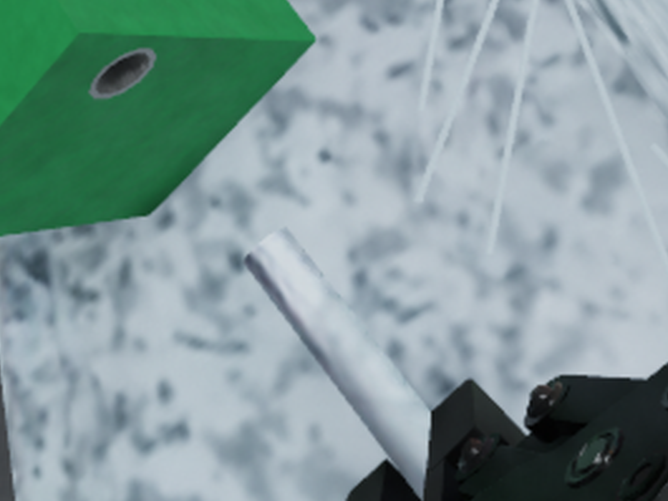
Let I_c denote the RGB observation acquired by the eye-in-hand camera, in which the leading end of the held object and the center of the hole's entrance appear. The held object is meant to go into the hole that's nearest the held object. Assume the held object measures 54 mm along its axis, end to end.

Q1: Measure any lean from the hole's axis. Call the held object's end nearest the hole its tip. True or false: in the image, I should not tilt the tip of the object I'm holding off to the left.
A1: True

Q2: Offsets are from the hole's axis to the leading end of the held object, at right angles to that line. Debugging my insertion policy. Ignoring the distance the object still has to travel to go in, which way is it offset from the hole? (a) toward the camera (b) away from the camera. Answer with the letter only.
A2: b

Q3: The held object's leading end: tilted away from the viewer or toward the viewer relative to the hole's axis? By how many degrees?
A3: toward, 2°

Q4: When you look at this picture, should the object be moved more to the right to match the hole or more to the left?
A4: left

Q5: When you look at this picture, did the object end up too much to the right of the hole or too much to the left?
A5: right
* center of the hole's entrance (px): (123, 74)
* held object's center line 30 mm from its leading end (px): (405, 428)
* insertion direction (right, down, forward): [-0.54, -0.70, 0.46]
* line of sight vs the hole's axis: 65°
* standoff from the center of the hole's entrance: 30.8 mm
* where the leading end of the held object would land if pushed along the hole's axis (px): (152, 78)
